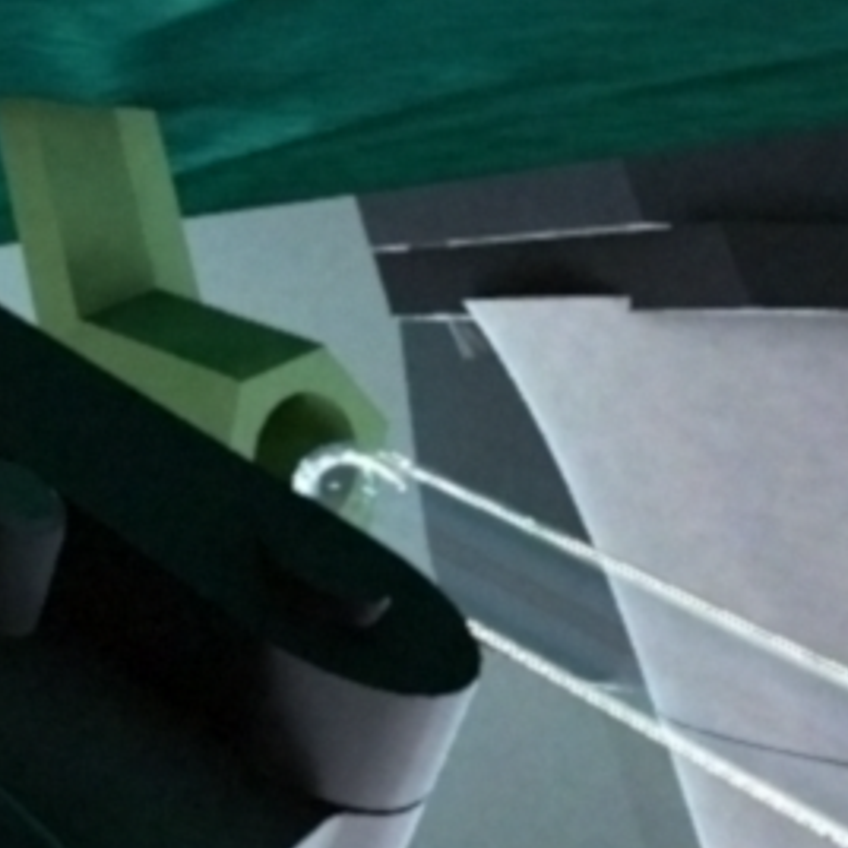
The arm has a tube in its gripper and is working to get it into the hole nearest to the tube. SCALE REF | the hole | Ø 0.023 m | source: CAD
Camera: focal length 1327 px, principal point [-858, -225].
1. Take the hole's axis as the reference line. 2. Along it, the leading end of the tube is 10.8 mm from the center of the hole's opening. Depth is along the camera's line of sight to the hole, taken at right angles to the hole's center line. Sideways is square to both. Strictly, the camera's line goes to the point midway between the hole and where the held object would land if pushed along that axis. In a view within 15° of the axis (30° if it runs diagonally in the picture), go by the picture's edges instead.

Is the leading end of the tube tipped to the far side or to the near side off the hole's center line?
far side
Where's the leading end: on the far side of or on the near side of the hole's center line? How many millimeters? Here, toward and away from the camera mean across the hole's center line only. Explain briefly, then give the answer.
Leading end at [313, 477], hole at [306, 459]
Gap along the axis ≈ 10.8 mm
Pushed straight in, it lands at [244, 448]
Its miss has a component of 63.1 px to the near side
Scale that way ≈ 4.7 px/mm
Offset = 63.1 / 4.7 = 13.4 mm
So: 13.4 mm to the near side
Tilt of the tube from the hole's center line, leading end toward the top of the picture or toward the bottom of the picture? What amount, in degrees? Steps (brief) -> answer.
Leading end at [313, 477]
50 mm back along its center line: [724, 692]
If it were straight, that would be at [744, 663]
The difference has a component of 35.7 px toward the bottom of the picture
At about 8.23 px/mm, that's 35.7 / 8.23 = 4.3 mm
Its rear end leans asin(4.3 / 50) = 5° that way, so its leading end points toward the top of the picture
So: 5° up
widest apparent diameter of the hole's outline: 138 px
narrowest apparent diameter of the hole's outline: 104 px
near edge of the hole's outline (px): [256, 438]
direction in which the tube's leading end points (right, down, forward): [-0.16, -0.01, 0.99]
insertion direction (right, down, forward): [-0.22, 0.05, 0.97]
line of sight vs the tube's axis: 54°
